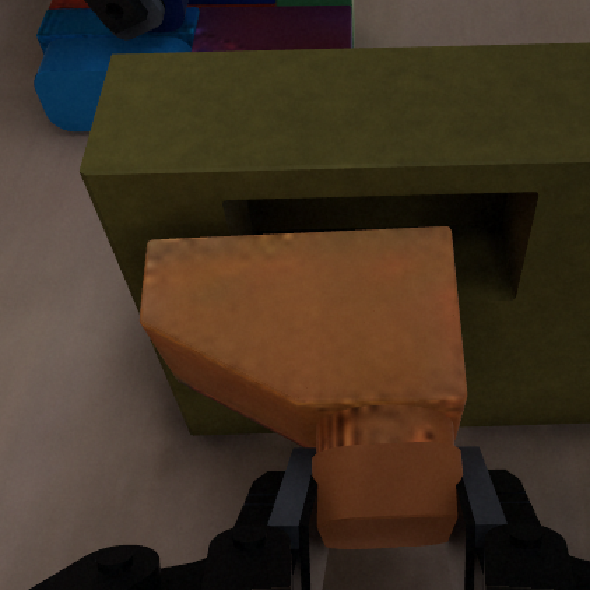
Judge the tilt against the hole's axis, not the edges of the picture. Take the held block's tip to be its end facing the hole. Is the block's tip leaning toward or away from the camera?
It's leaning toward the camera.
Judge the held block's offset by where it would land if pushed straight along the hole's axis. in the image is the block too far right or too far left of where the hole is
too far left
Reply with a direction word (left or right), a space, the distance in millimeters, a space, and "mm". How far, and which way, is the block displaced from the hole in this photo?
left 16 mm
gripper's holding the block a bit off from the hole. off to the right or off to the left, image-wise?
to the left
